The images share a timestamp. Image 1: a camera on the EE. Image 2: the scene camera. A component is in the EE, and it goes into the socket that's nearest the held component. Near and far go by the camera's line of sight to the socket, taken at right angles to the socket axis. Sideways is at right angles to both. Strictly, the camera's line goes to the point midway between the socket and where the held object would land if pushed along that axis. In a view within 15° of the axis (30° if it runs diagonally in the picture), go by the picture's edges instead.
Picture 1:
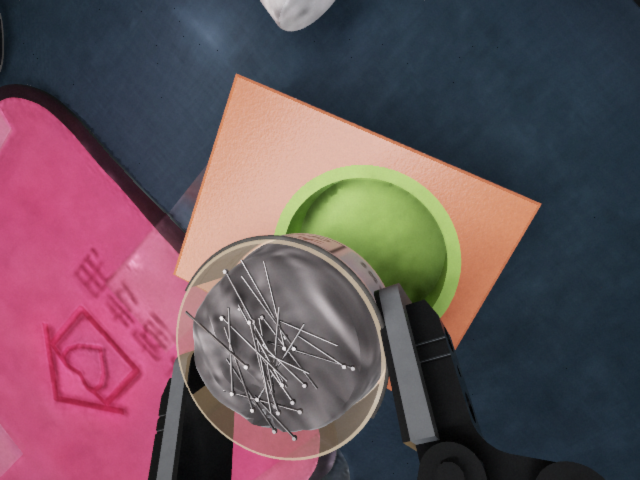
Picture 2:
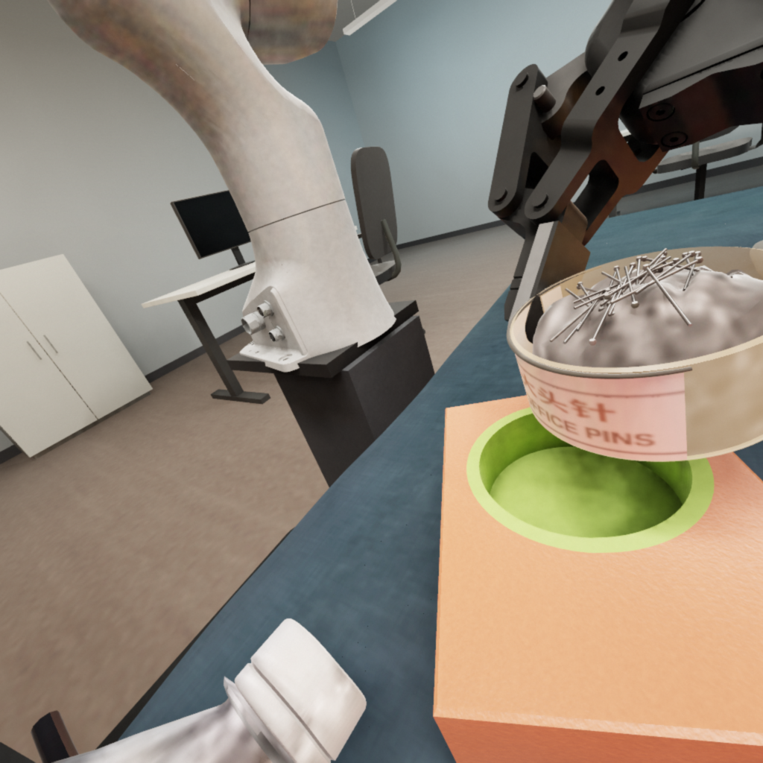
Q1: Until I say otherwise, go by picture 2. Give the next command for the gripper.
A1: Swing the component's tail end 5° to the right and 5° further from the camera, pivoting on its leading end. Move the component 19 mm to the left and 1 mm further from the camera. Then slide it straight in.
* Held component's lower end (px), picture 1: (303, 324)
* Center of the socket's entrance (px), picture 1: (360, 261)
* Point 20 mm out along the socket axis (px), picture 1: (350, 276)
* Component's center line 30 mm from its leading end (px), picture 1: (263, 358)
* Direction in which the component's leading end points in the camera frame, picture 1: [0.28, -0.08, 0.96]
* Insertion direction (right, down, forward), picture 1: [0.26, -0.20, 0.94]
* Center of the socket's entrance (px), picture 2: (572, 459)
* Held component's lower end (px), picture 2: (642, 382)
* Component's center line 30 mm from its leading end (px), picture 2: (631, 280)
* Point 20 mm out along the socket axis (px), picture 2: (567, 410)
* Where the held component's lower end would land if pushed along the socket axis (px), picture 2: (641, 466)
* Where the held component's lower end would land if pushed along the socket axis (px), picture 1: (327, 293)

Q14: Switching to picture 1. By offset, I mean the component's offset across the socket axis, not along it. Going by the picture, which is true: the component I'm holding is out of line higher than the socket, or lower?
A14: lower

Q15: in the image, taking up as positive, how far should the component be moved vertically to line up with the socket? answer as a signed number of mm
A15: +14 mm
